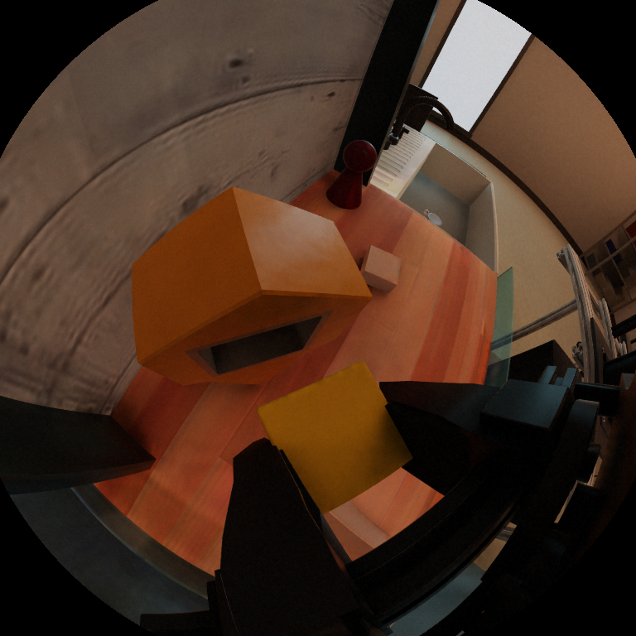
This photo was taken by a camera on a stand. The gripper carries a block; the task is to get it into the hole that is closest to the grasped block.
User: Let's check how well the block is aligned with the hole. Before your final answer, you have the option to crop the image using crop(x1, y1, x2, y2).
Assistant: crop(120, 220, 400, 500)
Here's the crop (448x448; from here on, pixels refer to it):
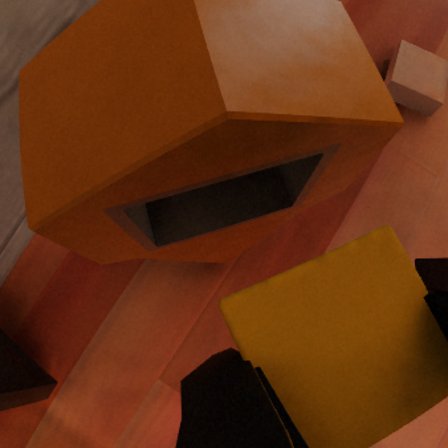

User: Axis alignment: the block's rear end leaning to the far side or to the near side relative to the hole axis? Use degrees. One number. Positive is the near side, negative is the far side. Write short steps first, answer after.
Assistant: If it were straight, the block would be seen about 89° from end-on
It's seen about 83° from end-on
Its rear end leans 89 - 83 = 6° to the near side, so its leading end points to the far side
Answer: +6

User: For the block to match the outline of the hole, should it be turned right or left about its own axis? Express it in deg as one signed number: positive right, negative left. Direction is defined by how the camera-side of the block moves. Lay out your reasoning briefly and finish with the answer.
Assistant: Across its leading end, its midline runs from (221, 311) to (365, 246)
Matched to the hole, that would run from (221, 311) to (365, 246)
So it's rolled about 0°
Answer: 0

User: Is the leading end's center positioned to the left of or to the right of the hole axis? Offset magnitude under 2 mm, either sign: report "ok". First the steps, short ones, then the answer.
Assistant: Leading end at (296, 279), hole at (225, 208)
Gap along the axis ≈ 17.6 mm
Pushed straight in, it lands at (264, 191)
Its miss has a component of 42.0 px right
Scale that way ≈ 5.17 px/mm
Offset = 42.0 / 5.17 = 8.1 mm
Answer: right

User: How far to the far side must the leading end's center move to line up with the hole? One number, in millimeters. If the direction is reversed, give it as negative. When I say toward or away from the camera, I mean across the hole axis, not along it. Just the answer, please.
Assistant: +3.0

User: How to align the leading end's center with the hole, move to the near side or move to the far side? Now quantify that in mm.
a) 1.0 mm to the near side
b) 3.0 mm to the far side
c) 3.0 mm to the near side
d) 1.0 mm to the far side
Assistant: b
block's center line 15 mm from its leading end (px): (334, 352)
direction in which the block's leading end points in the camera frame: [-0.45, -0.81, 0.37]
